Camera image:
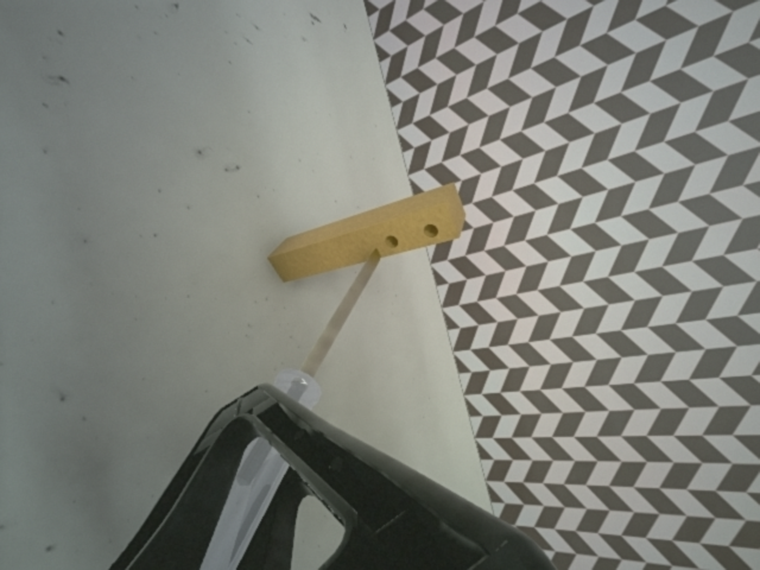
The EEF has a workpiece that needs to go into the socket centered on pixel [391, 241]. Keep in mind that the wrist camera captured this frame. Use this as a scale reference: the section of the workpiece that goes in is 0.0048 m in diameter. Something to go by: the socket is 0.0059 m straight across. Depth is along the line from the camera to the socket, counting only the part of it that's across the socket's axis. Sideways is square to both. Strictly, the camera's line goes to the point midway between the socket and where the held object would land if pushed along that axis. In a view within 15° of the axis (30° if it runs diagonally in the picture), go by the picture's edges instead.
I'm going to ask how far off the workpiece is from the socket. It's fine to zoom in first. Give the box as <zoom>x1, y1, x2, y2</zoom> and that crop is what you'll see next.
<zoom>320, 200, 440, 320</zoom>
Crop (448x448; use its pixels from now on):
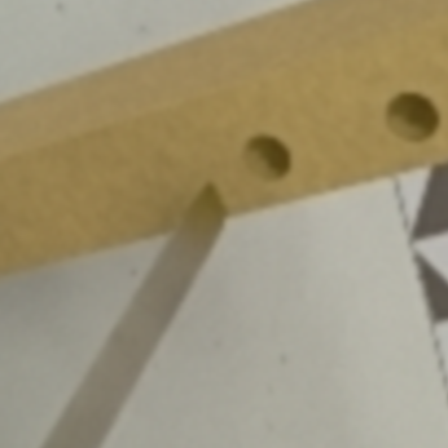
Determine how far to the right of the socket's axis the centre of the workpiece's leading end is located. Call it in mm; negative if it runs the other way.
-2.6
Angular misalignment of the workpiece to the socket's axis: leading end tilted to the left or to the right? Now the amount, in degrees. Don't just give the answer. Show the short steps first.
Leading end at (217, 197)
30 mm back along its center line: (123, 357)
If it were straight, that would be at (124, 356)
The difference has a component of 0.7 px to the left
At about 10.19 px/mm, that's 0.7 / 10.19 = 0.1 mm
Its back end leans asin(0.1 / 30) = 0° that way
=> 0°
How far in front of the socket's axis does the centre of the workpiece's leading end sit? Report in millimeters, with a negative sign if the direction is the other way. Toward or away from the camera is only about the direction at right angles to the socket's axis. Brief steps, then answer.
Leading end at (217, 197), socket at (266, 157)
Gap along the axis ≈ 2.8 mm
Pushed straight in, it lands at (225, 184)
Its miss has a component of 43.5 px away from the viewer
Scale that way ≈ 7.17 px/mm
Offset = 43.5 / 7.17 = 6.1 mm
=> -6.1
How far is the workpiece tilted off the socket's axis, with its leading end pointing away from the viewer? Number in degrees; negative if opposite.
0
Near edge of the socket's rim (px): (277, 138)
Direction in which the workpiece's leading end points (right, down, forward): [0.31, -0.59, 0.75]
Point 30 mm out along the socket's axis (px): (180, 313)
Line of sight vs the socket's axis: 35°
